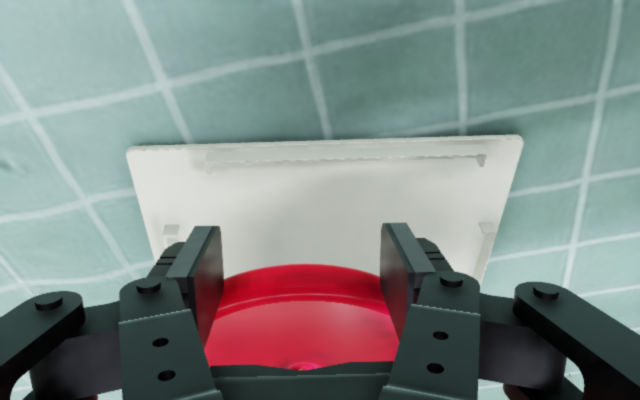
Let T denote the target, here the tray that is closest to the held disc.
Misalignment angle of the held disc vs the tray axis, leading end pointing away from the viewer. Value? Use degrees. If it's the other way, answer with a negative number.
-1
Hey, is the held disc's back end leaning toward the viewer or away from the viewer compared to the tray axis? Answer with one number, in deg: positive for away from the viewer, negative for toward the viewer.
+1
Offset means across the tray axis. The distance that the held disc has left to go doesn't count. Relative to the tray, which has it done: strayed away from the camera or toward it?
away
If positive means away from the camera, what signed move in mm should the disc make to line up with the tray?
-13 mm
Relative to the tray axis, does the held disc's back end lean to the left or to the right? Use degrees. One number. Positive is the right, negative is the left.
-1
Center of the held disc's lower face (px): x=302, y=343
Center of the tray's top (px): x=325, y=242
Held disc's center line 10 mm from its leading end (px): x=303, y=368
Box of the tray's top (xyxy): [115, 137, 531, 321]
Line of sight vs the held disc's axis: 59°
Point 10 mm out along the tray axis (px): x=326, y=261
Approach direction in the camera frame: [-0.05, -0.67, 0.74]
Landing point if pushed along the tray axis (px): x=300, y=264
